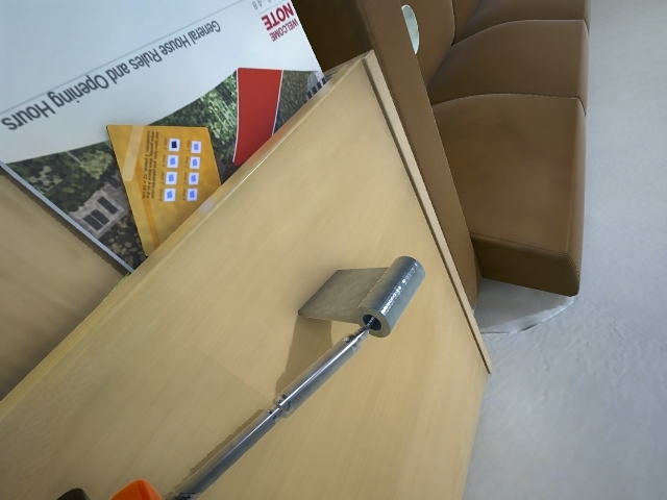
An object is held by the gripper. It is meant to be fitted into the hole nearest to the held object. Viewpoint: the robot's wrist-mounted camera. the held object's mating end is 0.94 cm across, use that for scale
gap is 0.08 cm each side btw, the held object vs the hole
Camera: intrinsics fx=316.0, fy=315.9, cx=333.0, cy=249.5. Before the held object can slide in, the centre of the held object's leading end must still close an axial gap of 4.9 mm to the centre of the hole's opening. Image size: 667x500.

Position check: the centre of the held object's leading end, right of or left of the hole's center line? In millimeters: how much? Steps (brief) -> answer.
Leading end at (369, 326), hole at (372, 322)
Gap along the axis ≈ 4.9 mm
Pushed straight in, it lands at (373, 320)
Its miss has a component of 0.3 px right
Scale that way ≈ 1.99 px/mm
Offset = 0.3 / 1.99 = 0.2 mm
Answer: 0.2 mm right
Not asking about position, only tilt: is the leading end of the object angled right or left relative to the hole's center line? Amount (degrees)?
10° right
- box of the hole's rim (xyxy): [362, 314, 381, 330]
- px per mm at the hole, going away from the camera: 1.1
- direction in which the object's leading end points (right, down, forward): [0.69, -0.44, 0.57]
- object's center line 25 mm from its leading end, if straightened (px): (342, 364)
